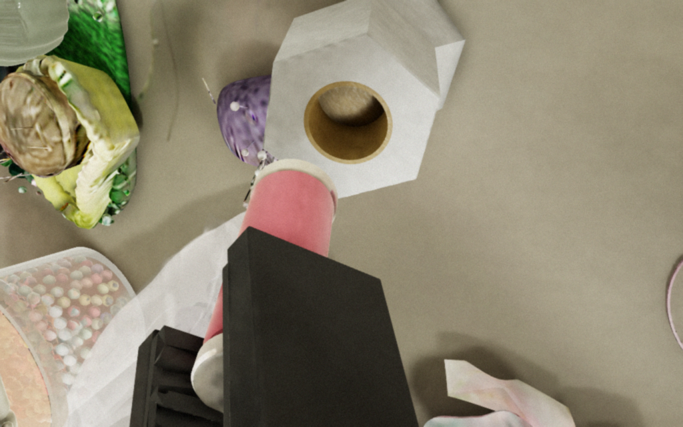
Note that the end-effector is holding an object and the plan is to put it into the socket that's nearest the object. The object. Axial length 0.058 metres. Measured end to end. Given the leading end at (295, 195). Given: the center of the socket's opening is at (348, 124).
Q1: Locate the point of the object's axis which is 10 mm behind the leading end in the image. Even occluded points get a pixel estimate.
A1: (290, 219)
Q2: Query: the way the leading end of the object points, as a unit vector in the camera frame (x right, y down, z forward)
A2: [0.07, -0.59, 0.80]
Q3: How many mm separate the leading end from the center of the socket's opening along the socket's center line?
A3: 34 mm
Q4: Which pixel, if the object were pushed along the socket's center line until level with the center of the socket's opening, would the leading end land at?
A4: (312, 131)
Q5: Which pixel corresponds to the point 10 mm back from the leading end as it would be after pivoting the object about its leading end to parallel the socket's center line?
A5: (289, 218)
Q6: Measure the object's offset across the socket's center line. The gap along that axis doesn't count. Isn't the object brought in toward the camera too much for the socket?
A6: No
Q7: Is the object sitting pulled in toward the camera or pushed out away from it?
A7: Pushed out away from the camera, 5 mm.
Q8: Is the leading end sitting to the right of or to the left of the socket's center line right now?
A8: Left
